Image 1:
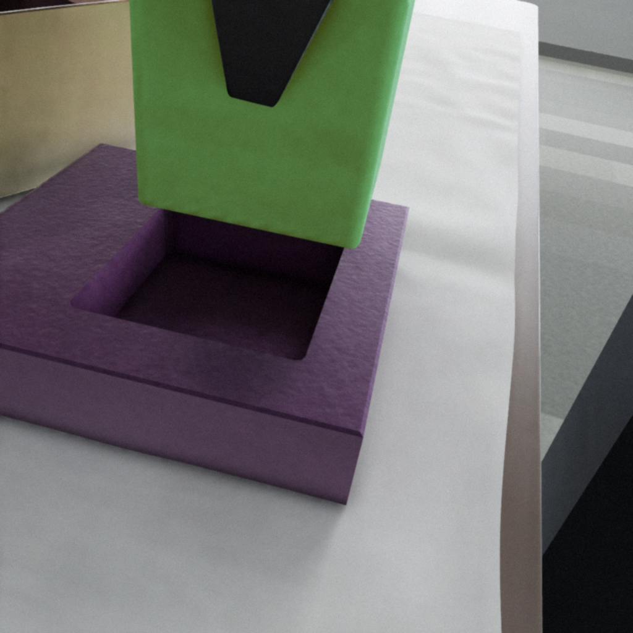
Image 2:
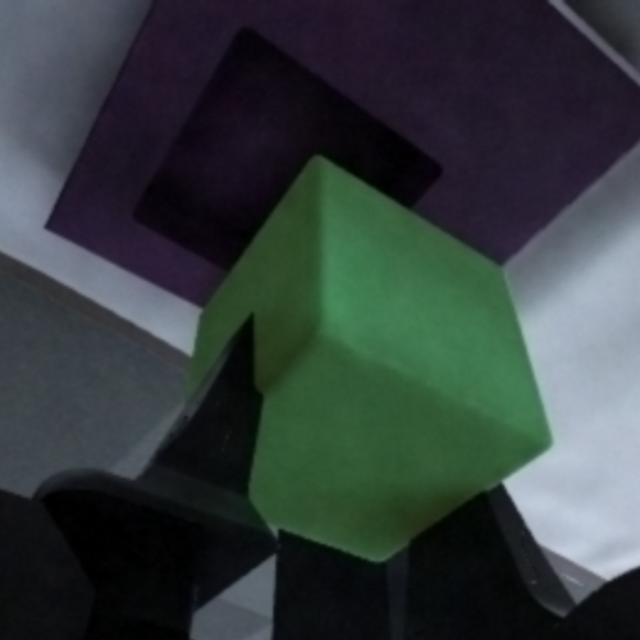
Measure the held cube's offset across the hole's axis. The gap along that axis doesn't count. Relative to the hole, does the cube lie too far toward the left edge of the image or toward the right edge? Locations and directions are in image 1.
It lies too far toward the right edge.

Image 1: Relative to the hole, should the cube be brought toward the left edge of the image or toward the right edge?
It should be brought toward the left edge.

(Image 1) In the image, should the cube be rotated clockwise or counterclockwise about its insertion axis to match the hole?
clockwise

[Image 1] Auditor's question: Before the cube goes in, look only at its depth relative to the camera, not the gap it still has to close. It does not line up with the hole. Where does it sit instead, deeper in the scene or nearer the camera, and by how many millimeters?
Deeper in the scene, 22.8 mm
